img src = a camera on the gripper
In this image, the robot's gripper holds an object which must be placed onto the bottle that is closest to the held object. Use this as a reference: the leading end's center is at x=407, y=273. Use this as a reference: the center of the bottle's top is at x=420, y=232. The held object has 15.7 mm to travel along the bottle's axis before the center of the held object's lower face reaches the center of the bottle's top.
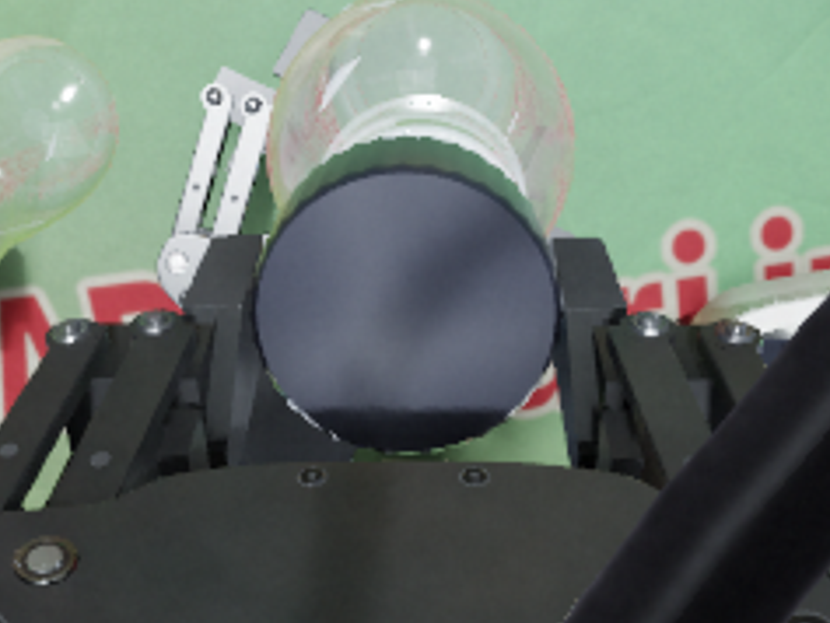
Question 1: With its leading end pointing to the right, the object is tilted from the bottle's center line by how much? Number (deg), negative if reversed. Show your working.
Leading end at x=407, y=273
10 mm back along its center line: x=406, y=298
If it were straight, that would be at x=407, y=296
The difference has a component of 0.4 px to the left
At about 7.51 px/mm, that's 0.4 / 7.51 = 0.1 mm
Its back end leans asin(0.1 / 10) = 1° that way, so its leading end points to the right
So: 1

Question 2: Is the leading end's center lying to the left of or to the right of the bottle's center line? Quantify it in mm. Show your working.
Leading end at x=407, y=273, bottle at x=420, y=232
Gap along the axis ≈ 15.7 mm
Pushed straight on, it lands at x=408, y=243
Its miss has a component of 11.4 px to the left
Scale that way ≈ 6.44 px/mm
Offset = 11.4 / 6.44 = 1.8 mm
So: left, 1.8 mm

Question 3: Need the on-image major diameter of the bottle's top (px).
215 px

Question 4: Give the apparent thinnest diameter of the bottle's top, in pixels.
203 px

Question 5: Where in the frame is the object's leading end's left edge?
x=266, y=271

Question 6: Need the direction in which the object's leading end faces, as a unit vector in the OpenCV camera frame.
[-0.05, -0.27, 0.96]
